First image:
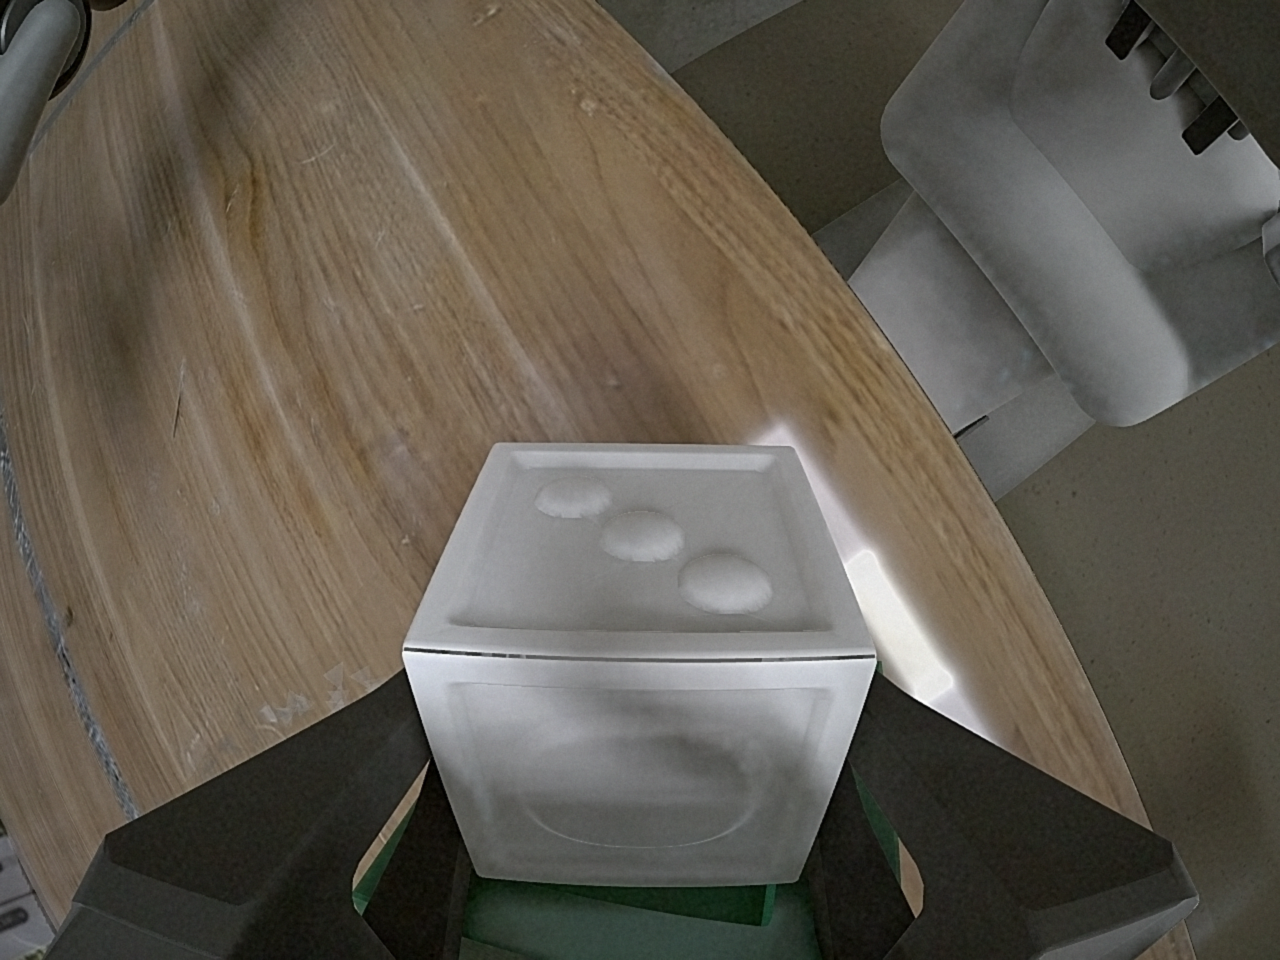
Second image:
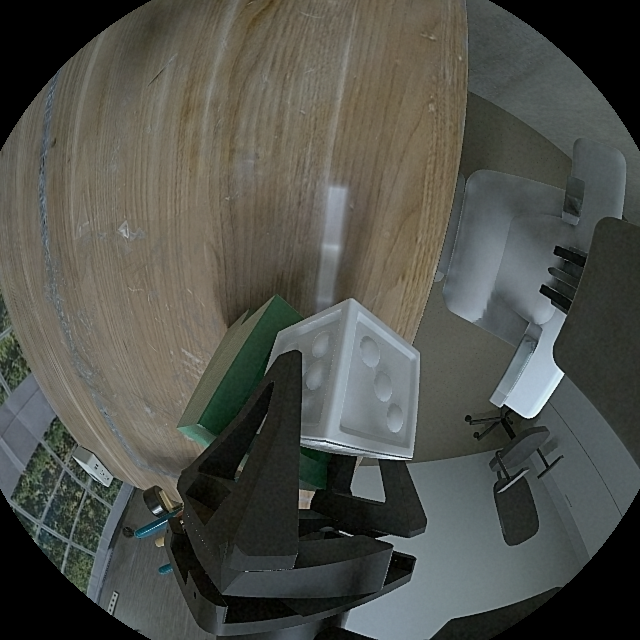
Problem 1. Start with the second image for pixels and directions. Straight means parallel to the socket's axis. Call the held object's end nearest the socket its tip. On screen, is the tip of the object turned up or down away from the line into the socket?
up

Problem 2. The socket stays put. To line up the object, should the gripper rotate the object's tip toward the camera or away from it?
Rotate the tip 4° toward the camera.

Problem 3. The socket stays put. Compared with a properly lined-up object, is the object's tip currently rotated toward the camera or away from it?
The tip is rotated 4° away from the camera.

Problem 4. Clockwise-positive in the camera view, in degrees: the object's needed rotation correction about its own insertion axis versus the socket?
13°

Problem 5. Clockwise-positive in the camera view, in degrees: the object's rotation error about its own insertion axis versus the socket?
-13°

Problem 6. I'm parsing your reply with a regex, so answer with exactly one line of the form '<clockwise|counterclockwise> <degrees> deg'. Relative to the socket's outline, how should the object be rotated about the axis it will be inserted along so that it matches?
clockwise 13 deg
